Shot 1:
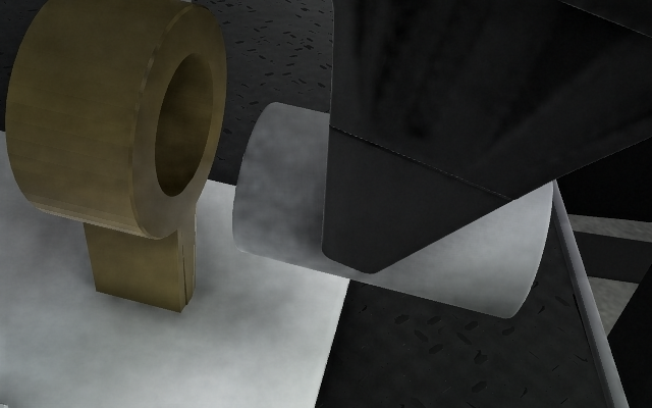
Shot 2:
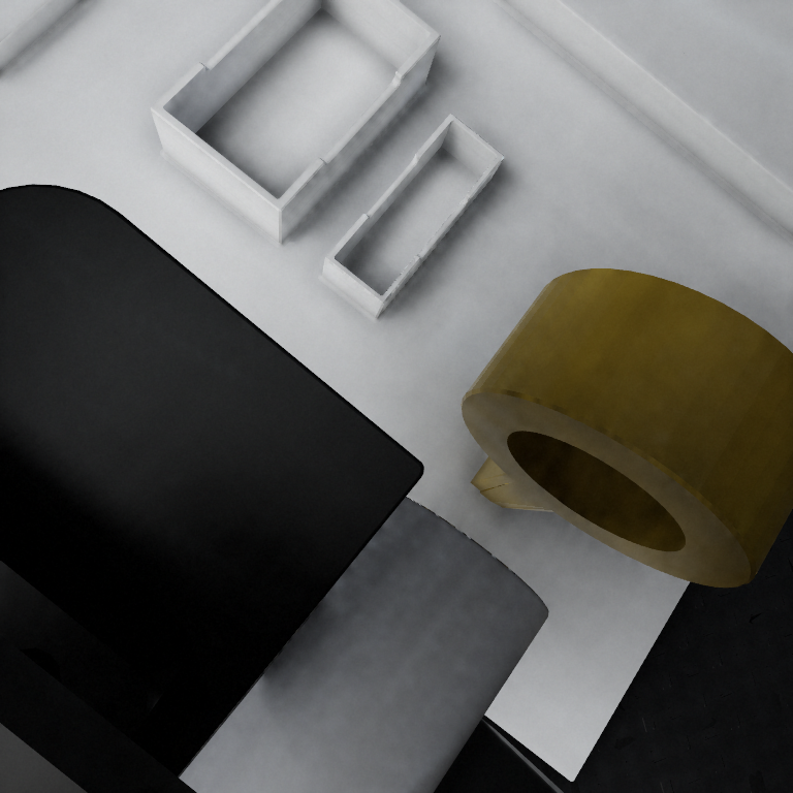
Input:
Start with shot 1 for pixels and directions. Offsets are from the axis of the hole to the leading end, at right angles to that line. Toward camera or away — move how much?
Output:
9.0 mm away from the camera.

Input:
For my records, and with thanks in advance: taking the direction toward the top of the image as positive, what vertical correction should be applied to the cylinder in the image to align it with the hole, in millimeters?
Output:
+7.6 mm
